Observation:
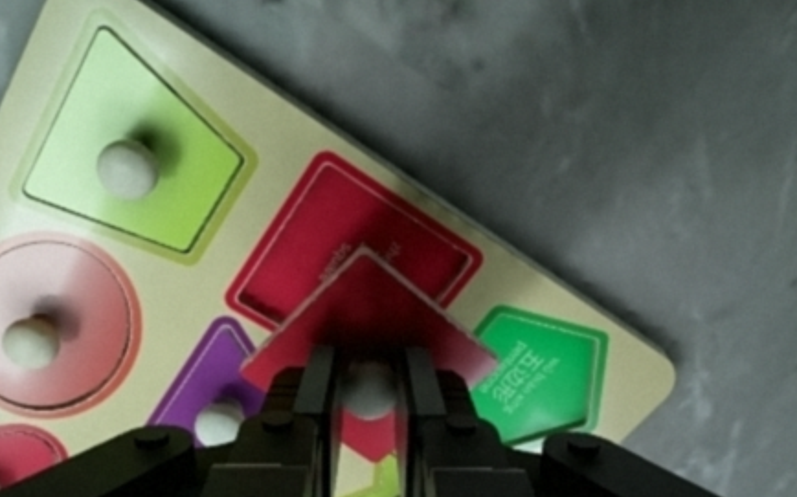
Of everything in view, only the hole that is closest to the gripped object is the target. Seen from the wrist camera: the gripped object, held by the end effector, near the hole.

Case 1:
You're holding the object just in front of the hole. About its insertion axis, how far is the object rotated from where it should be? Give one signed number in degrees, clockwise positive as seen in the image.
+9°

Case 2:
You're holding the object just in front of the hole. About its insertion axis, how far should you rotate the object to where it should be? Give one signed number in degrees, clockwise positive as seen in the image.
-9°

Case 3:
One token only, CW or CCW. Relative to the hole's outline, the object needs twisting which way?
CCW

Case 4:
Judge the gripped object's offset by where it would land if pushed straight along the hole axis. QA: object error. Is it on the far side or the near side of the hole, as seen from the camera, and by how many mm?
Far side, 9.0 mm

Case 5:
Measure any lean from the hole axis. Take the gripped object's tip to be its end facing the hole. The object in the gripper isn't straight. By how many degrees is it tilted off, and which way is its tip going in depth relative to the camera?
5°, tip toward the camera

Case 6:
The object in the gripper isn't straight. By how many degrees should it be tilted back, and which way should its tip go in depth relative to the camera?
5°, tip away from the camera

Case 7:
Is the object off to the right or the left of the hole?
It's off to the right.

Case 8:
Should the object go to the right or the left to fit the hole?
It should go to the left.
